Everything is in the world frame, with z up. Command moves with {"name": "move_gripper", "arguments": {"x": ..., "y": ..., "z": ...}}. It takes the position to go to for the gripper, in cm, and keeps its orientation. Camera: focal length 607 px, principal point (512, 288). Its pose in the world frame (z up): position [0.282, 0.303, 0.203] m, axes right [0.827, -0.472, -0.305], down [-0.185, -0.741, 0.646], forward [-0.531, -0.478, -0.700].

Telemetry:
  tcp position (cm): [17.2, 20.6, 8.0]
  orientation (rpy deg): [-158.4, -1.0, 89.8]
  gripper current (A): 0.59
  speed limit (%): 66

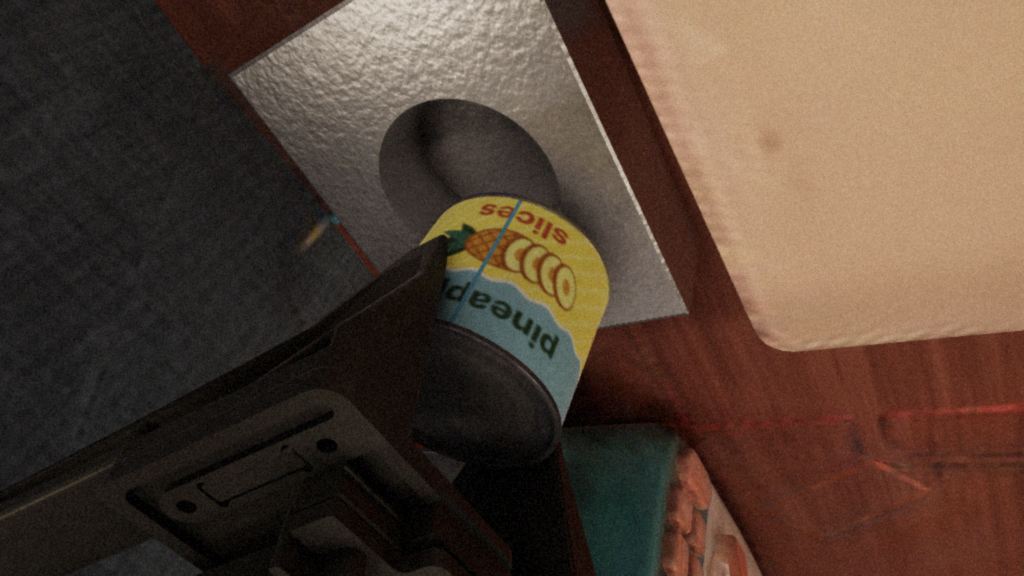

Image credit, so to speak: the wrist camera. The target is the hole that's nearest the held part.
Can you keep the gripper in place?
{"name": "move_gripper", "arguments": {"x": 17.2, "y": 20.6, "z": 8.0}}

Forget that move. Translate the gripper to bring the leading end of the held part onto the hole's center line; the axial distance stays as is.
{"name": "move_gripper", "arguments": {"x": 16.2, "y": 23.4, "z": 8.0}}
